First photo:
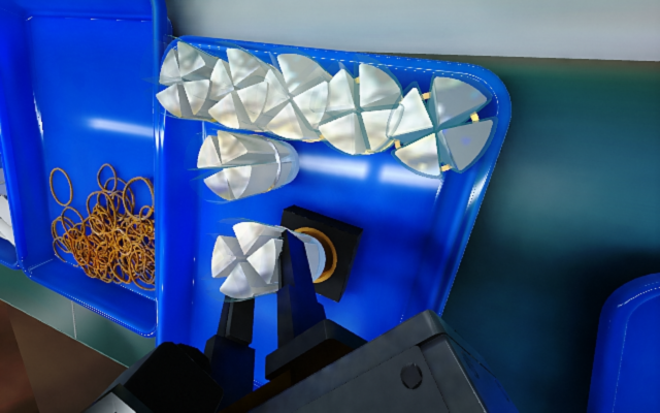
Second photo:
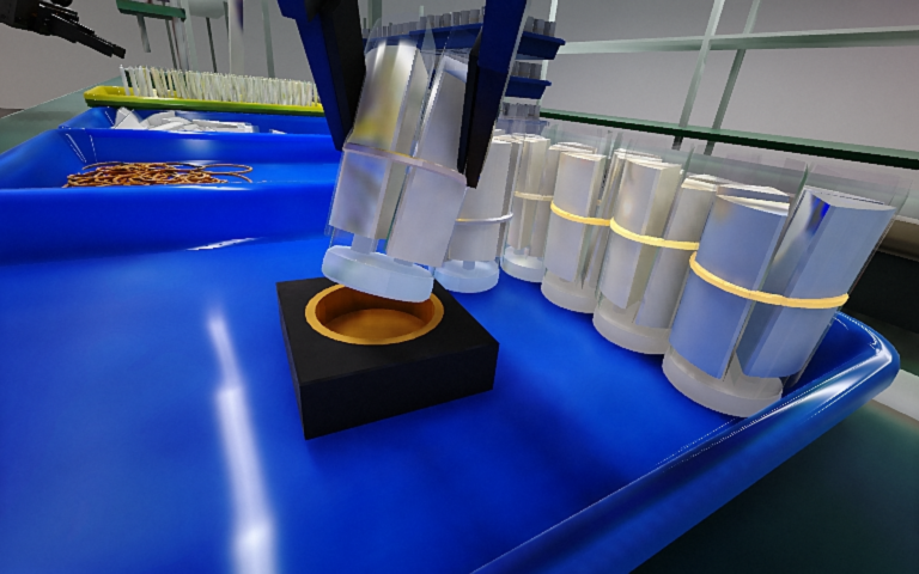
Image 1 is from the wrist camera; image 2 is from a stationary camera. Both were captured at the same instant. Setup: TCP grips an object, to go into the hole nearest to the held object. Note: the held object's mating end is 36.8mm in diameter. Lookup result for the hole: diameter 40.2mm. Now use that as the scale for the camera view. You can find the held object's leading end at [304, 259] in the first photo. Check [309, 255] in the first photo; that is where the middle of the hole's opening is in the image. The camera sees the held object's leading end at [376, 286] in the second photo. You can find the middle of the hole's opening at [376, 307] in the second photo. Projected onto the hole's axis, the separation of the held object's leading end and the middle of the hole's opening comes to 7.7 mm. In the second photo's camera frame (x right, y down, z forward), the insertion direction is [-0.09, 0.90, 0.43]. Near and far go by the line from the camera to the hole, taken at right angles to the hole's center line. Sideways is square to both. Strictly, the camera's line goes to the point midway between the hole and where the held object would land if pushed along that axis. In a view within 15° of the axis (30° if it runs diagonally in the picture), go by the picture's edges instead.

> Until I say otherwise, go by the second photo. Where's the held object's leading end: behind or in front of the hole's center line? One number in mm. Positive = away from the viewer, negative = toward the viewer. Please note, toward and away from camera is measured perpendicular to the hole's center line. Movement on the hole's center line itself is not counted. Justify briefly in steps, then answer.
The second photo: leading end at [376, 286], hole at [376, 307]
The first photo: leading end at [304, 259], hole at [309, 255]
Let g be the gap along the axis, d the offset away from the second photo's camera, and s the offset to the right in the second photo
s ≈ -0.2 mm
In the second photo it looks 6.9 mm out along the axis: 0.88 g + 0.48 d = 6.9
In the first photo it looks -0.3 mm across the axis (down is positive): -0.97 d - 0.24 s = -0.3
Solving: g = 7.6 mm, d = 0.4 mm
So: 0.4

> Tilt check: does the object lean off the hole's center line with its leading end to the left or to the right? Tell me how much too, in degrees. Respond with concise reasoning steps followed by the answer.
Leading end at [376, 286]
50 mm back along its center line: [415, 139]
If it were straight, that would be at [375, 127]
The difference has a component of 42.4 px to the right
At about 3.33 px/mm, that's 42.4 / 3.33 = 12.7 mm
Its rear end leans asin(12.7 / 50) = 15° that way, so its leading end points to the left
So: Left, 15°

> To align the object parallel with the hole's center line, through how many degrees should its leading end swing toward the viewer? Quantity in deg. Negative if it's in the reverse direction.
-17

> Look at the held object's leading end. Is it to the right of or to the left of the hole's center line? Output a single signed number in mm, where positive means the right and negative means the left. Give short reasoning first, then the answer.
Leading end at [376, 286], hole at [376, 307]
Gap along the axis ≈ 7.7 mm
Pushed straight in, it lands at [376, 306]
Its miss has a component of 0.7 px to the left
Scale that way ≈ 2.97 px/mm
Offset = 0.7 / 2.97 = 0.2 mm
So: -0.2
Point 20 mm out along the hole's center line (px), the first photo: [298, 265]
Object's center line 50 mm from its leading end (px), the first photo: [262, 258]
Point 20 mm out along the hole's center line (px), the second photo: [376, 252]
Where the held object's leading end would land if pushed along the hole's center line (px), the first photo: [308, 255]

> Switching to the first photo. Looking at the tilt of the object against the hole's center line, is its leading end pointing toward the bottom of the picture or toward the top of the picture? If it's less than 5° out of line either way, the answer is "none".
Down

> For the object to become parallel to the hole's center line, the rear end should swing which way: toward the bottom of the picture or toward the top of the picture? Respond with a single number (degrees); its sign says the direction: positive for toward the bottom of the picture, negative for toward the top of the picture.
20
